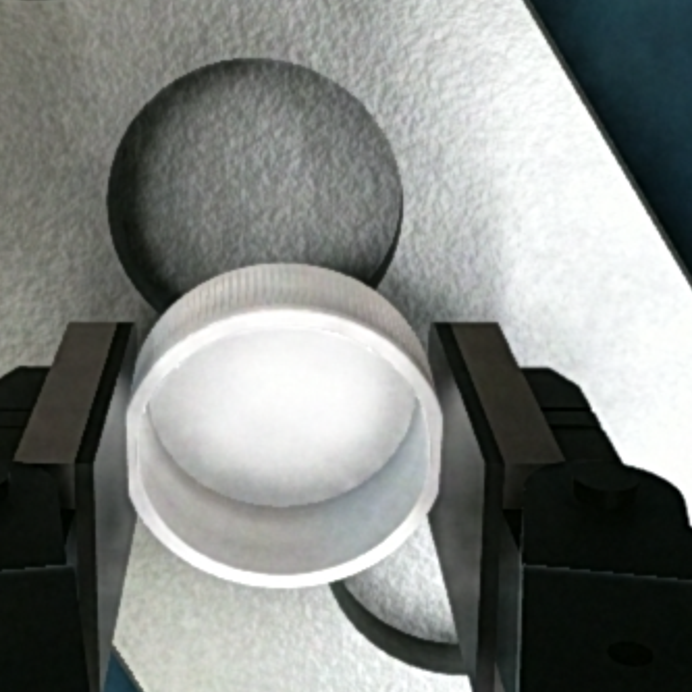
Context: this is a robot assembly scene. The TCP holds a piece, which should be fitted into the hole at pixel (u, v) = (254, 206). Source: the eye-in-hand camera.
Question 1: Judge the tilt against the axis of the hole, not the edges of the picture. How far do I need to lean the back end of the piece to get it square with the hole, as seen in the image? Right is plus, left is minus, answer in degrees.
-3.6°

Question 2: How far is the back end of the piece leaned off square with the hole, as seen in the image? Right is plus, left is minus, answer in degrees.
3.6°

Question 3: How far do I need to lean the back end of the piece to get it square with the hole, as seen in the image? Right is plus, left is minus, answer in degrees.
-3.6°

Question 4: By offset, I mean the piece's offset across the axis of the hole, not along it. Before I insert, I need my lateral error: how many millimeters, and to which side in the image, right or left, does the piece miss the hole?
4 mm, right

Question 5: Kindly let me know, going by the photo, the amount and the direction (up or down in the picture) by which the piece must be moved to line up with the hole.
Up, 18 mm

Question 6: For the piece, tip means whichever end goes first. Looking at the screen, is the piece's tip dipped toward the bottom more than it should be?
No

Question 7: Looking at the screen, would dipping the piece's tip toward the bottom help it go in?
Yes
